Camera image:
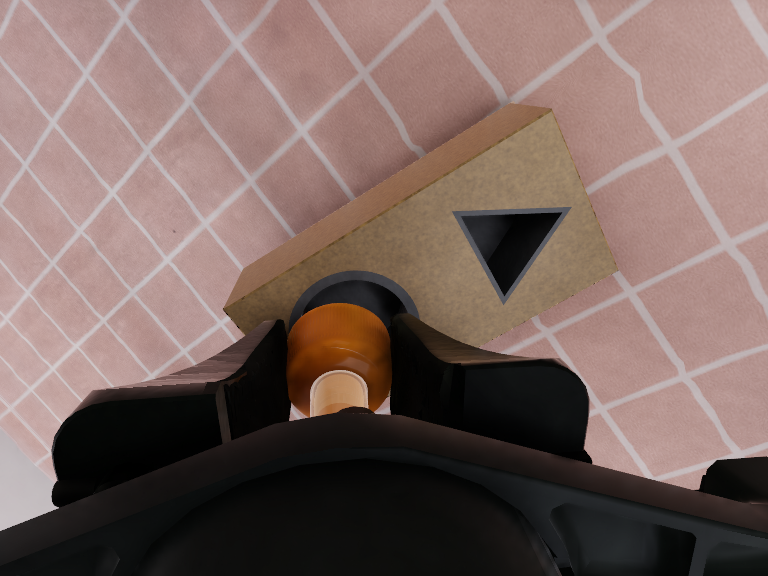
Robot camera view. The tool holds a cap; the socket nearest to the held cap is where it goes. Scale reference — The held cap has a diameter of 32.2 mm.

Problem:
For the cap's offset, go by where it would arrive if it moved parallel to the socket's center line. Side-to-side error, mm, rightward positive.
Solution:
-5.4 mm

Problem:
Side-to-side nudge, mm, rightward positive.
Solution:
5.4 mm

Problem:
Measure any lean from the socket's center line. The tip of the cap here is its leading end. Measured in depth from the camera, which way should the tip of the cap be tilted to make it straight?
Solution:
Away from the camera
